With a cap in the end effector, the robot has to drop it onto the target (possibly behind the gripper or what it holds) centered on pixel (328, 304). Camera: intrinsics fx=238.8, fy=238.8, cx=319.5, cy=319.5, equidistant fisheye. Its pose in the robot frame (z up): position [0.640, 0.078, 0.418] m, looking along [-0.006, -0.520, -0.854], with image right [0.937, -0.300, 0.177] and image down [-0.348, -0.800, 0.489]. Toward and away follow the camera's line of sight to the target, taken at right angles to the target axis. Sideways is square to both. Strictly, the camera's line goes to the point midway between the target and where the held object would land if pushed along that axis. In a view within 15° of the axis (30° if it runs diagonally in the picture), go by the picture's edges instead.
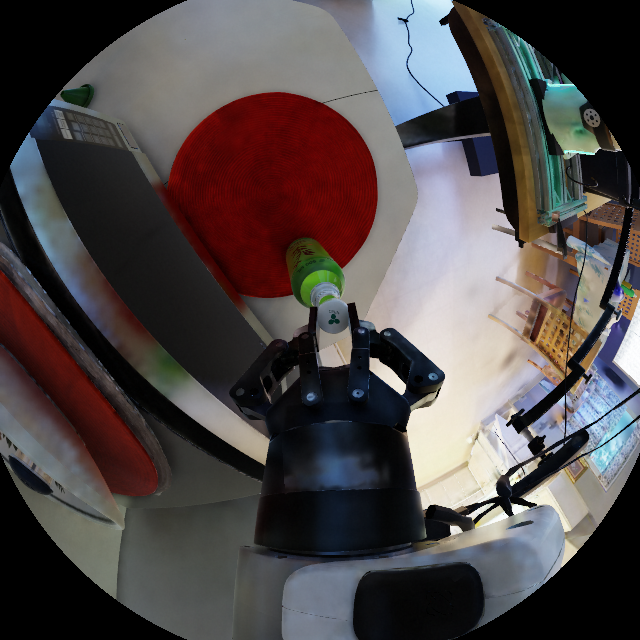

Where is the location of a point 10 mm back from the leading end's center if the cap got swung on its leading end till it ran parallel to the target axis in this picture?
[336, 319]
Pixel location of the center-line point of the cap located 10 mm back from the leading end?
[333, 316]
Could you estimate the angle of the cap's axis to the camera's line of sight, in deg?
10
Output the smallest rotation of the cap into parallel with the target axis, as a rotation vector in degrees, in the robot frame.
[22, 8, 0]
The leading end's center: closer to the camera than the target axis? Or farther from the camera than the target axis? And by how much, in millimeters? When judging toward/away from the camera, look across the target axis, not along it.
1 mm farther
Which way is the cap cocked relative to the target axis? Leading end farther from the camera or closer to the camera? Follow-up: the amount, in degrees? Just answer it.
23 deg farther
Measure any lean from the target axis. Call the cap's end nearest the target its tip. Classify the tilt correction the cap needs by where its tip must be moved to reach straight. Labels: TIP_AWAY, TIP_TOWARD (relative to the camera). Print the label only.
TIP_TOWARD
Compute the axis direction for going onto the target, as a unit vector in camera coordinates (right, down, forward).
[-0.18, -0.49, 0.85]
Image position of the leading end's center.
[333, 314]
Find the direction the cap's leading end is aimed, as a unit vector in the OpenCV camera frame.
[0.07, -0.19, 0.98]
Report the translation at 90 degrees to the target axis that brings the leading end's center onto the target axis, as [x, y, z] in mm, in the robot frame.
[-0.4, 0.5, 0.0]
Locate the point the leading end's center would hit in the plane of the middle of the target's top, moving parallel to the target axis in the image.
[329, 305]
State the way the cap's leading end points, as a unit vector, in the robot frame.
[0.13, -0.38, -0.92]
